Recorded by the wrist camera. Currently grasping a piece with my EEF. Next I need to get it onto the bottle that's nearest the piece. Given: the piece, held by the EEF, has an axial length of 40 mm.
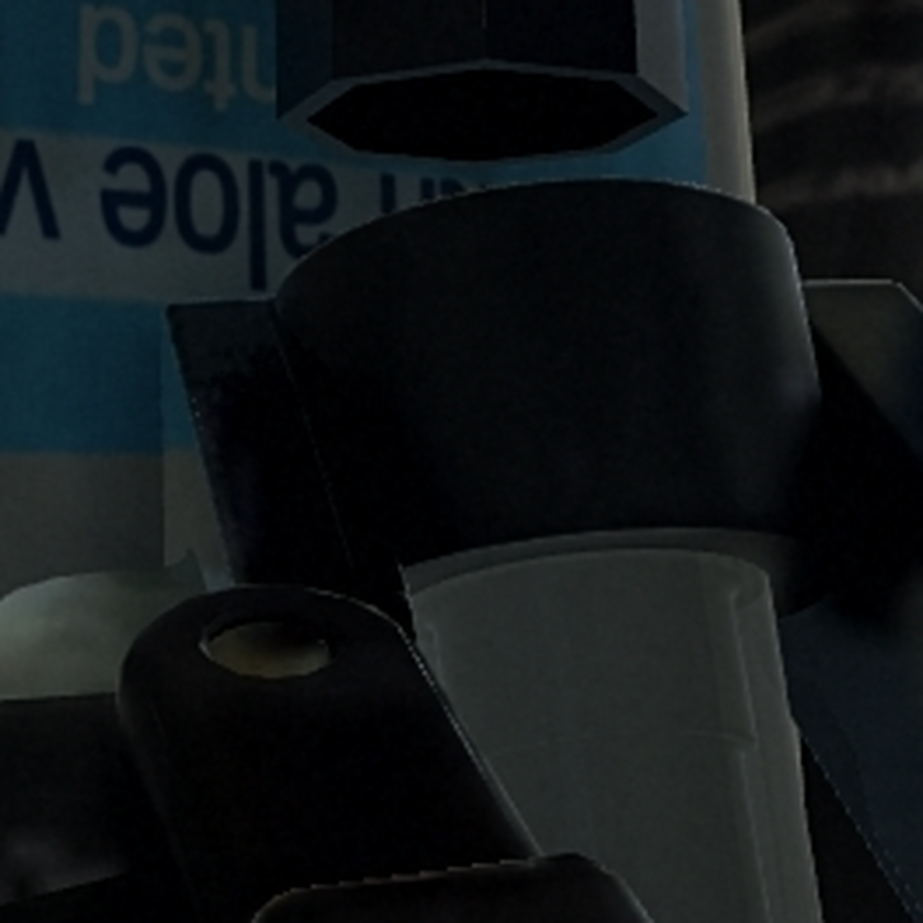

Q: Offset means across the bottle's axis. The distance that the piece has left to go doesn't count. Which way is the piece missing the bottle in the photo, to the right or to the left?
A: It's missing it to the right.
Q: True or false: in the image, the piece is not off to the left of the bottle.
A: True
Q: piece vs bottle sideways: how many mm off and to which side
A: 2.0 mm, right
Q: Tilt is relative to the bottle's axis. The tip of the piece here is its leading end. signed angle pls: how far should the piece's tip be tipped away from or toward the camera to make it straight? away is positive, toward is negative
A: -8°
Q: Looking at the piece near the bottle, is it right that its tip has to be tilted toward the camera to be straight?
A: Yes
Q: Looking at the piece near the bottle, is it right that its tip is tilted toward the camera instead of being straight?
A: No
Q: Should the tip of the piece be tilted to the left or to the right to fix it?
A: The tip should be tilted to the right.
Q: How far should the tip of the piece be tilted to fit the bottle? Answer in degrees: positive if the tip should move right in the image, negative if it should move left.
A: +6°
